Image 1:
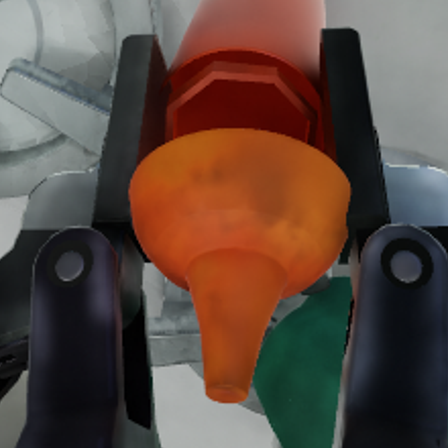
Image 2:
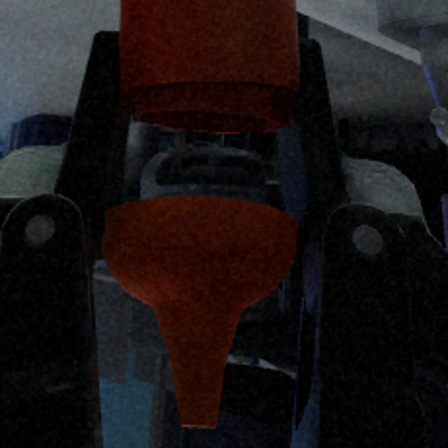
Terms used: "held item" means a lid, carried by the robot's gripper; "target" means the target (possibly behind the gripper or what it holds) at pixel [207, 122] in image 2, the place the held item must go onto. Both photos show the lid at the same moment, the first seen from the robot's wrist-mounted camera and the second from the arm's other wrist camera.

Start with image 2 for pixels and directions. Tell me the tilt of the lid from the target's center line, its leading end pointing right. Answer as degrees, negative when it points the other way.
-1

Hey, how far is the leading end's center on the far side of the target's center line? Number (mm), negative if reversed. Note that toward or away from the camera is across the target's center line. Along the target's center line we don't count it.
-0.3

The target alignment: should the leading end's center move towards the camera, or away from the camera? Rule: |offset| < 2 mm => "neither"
neither

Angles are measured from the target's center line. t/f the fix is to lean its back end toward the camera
false

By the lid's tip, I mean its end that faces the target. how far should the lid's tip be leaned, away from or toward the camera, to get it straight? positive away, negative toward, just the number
-16°
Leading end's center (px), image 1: (240, 202)
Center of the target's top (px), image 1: (239, 140)
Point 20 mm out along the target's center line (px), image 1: (235, 209)
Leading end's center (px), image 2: (199, 225)
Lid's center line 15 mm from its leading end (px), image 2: (194, 320)
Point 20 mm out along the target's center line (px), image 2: (201, 237)
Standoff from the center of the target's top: 18.0 mm
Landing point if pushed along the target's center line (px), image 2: (204, 121)
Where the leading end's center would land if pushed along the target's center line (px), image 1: (242, 141)
